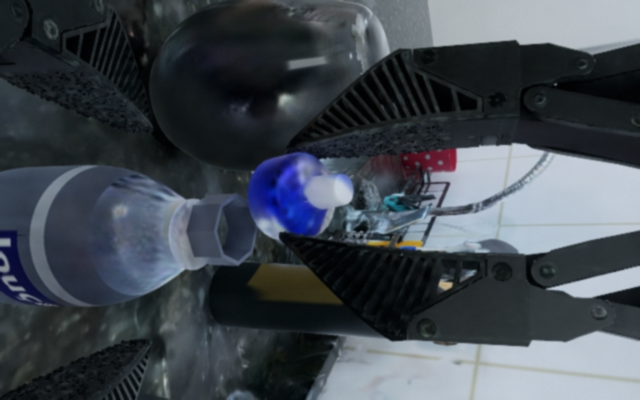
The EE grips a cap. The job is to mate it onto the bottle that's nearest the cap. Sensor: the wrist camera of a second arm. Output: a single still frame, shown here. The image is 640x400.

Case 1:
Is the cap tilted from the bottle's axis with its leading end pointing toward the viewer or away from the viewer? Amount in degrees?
away, 15°
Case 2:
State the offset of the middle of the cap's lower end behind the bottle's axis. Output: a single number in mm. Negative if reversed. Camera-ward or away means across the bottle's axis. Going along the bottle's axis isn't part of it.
15
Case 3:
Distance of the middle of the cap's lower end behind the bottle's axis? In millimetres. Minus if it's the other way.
15
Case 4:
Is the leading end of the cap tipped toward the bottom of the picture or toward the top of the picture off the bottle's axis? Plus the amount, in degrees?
down, 4°
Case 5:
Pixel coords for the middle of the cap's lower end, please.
(279, 198)
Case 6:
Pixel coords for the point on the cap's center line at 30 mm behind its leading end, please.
(342, 189)
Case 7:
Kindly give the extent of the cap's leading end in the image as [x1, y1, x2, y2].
[246, 158, 307, 240]
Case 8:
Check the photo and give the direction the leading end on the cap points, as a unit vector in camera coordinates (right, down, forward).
[-0.74, 0.10, 0.66]
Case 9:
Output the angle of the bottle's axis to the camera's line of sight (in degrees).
53°
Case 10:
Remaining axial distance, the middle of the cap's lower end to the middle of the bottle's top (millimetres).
8 mm
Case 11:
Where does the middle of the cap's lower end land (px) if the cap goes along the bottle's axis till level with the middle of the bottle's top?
(260, 199)
